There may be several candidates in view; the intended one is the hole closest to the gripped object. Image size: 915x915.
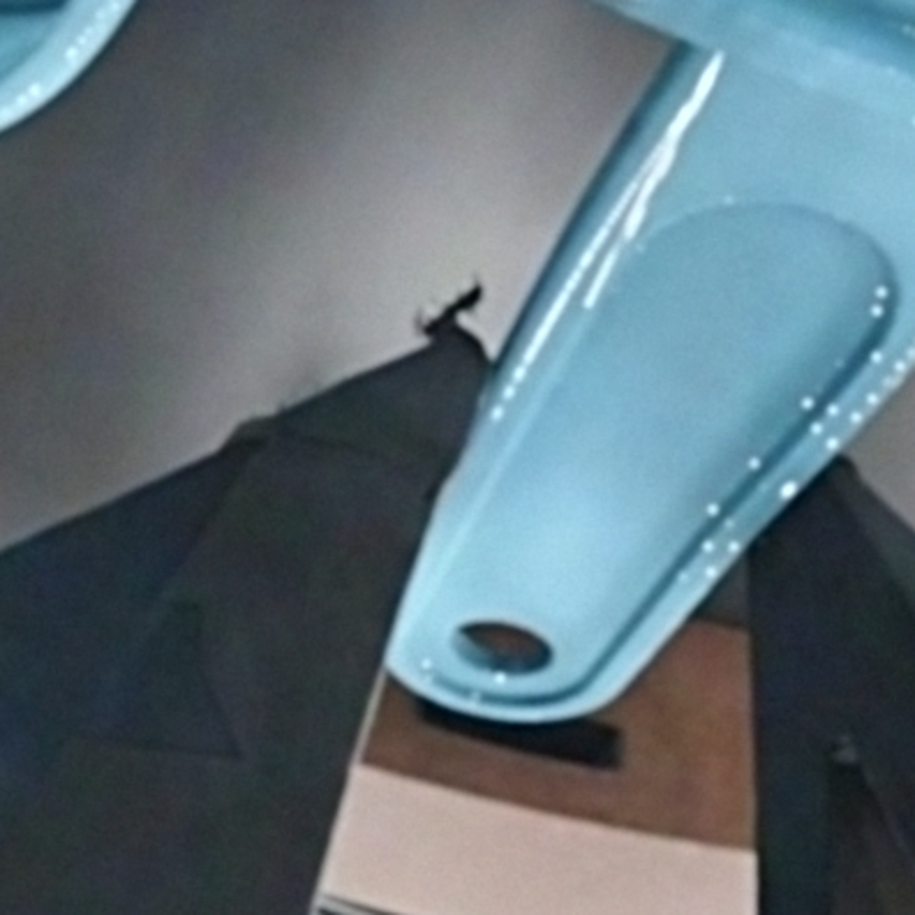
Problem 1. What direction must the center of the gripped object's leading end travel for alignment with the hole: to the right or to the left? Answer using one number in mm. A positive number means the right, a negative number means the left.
+8.7
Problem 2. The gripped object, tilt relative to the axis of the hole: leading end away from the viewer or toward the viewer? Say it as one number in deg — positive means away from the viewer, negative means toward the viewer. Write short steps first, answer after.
If it were straight, the gripped object would be seen about 34° from end-on
It's seen about 30° from end-on
Its tail end leans 34 - 30 = 4° toward the viewer, so its leading end points away from the viewer
Answer: +4
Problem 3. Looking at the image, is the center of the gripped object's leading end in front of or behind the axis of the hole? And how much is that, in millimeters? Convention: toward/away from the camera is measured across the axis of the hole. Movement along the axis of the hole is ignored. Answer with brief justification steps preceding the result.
Leading end at (462, 686), hole at (521, 727)
Gap along the axis ≈ 24.3 mm
Pushed straight in, it lands at (418, 774)
Its miss has a component of 90.6 px toward the viewer
Scale that way ≈ 6.12 px/mm
Offset = 90.6 / 6.12 = 14.8 mm
Answer: 14.8 mm in front
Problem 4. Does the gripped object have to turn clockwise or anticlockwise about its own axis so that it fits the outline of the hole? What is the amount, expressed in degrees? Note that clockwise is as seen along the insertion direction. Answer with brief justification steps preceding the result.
Across its leading end, its midline runs from (411, 669) to (513, 702)
Matched to the hole, that would run from (411, 669) to (513, 702)
So it's rolled about 0°
Answer: 0 degrees
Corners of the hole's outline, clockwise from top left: (428, 676), (618, 726), (615, 773), (418, 723)
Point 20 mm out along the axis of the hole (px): (566, 654)
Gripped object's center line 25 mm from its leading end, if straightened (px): (525, 561)
